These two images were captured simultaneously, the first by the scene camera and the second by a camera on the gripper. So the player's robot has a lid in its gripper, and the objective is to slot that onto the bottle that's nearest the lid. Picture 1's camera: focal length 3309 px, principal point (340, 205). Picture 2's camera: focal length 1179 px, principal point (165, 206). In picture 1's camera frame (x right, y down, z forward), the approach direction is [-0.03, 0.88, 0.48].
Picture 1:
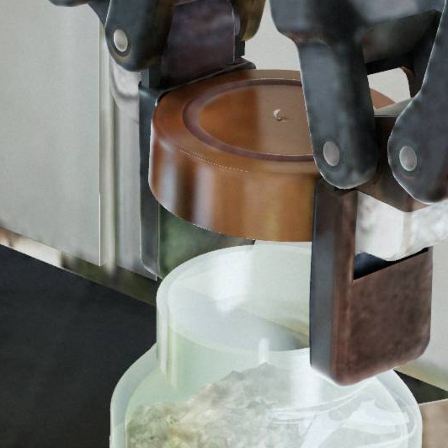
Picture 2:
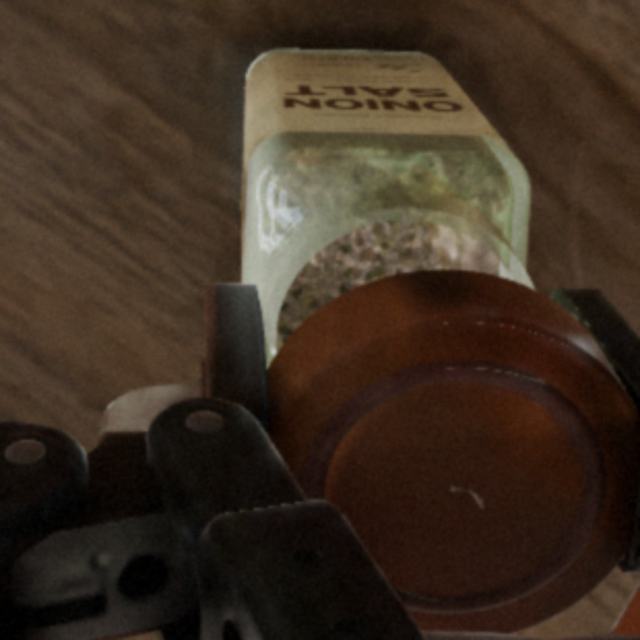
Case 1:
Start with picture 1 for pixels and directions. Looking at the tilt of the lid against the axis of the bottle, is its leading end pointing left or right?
Left

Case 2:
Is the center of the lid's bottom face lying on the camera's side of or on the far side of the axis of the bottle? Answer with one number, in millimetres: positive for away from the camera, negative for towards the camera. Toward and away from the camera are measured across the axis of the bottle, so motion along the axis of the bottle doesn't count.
3

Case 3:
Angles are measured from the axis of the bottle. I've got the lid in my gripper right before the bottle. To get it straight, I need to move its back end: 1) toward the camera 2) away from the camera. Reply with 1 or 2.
1

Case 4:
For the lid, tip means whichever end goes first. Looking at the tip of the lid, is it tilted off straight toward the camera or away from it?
Toward
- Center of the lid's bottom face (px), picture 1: (279, 184)
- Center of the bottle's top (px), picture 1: (268, 299)
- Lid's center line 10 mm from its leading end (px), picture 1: (282, 130)
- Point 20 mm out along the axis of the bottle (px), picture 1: (270, 197)
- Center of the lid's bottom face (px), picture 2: (434, 433)
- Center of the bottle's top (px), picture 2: (400, 338)
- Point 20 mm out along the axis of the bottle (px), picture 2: (422, 406)
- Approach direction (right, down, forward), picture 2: [0.06, -0.31, 0.95]
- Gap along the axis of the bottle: 21 mm
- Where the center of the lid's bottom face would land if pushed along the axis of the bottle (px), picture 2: (411, 360)
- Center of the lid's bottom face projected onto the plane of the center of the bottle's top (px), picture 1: (277, 289)

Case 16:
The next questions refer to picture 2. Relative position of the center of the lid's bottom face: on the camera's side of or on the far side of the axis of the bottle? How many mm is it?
Far side, 4 mm

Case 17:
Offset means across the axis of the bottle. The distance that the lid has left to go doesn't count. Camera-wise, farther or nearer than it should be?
Farther

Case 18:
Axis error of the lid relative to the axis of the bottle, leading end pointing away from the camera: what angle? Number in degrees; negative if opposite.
-4

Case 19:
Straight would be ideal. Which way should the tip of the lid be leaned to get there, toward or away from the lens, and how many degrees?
Away from the lens, 4°
